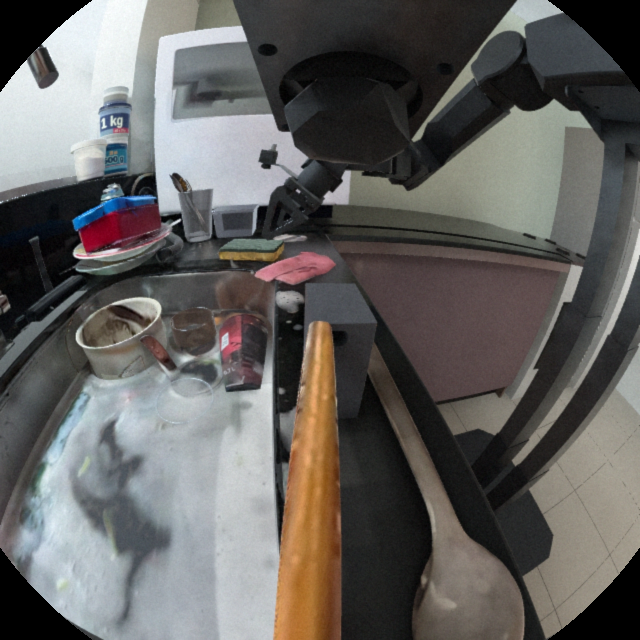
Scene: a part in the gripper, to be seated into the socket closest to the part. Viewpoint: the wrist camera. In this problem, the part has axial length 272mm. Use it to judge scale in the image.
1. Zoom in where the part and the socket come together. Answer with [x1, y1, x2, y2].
[240, 270, 390, 420]
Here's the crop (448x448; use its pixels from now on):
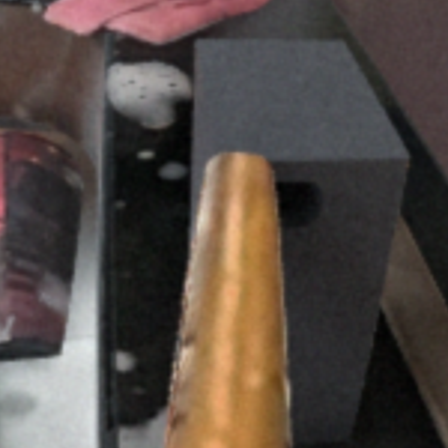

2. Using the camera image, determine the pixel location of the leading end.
(239, 171)

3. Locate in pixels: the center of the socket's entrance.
(282, 205)

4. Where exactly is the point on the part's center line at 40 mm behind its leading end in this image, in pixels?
(232, 363)

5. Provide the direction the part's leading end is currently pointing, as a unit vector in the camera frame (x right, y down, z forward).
[0.02, -0.58, 0.82]

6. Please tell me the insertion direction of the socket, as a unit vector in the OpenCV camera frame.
[-0.11, -0.51, 0.86]

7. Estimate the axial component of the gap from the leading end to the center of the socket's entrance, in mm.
4.6 mm

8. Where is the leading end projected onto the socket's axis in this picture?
(286, 220)

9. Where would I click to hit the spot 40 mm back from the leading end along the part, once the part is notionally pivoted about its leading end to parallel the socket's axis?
(275, 344)

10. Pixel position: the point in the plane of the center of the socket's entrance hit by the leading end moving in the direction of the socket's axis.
(235, 157)

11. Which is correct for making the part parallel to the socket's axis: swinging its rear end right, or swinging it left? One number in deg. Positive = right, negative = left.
8.6

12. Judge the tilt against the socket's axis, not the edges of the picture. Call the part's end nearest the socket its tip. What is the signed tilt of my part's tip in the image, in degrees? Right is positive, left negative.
8.6°

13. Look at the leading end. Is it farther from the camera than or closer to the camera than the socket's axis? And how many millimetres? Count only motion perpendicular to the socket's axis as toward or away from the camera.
closer, 11.9 mm

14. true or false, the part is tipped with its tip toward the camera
true

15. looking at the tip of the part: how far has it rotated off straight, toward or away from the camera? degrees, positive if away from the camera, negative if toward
-2.9°
